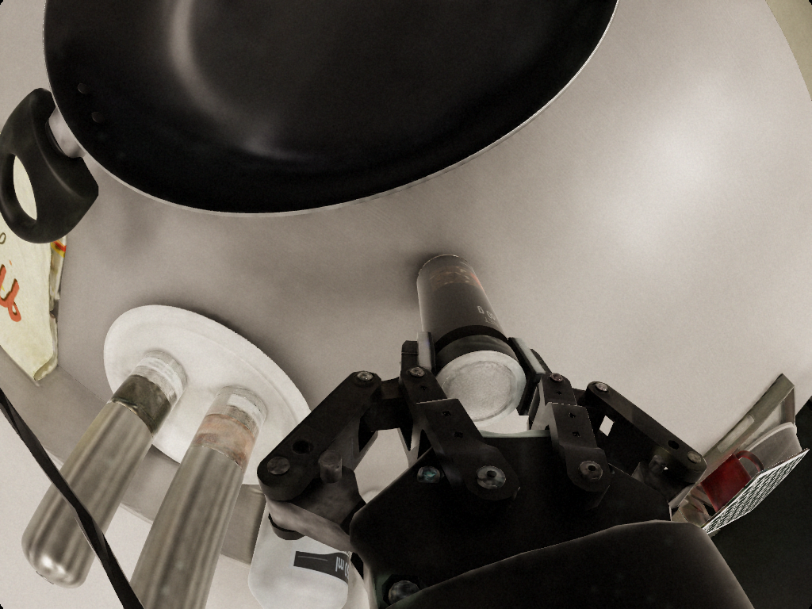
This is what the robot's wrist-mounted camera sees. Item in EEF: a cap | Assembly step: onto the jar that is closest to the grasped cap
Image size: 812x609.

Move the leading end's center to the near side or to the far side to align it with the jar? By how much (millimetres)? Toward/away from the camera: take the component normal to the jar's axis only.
0 mm
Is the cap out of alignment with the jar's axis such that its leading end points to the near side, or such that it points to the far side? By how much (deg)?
far side, 3.7°
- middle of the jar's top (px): [470, 362]
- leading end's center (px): [473, 375]
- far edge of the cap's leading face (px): [482, 407]
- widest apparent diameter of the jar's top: 86 px
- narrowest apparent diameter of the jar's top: 67 px
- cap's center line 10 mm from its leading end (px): [477, 389]
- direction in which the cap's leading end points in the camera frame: [-0.01, -0.41, 0.91]
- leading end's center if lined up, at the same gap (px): [474, 375]
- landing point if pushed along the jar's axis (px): [470, 362]
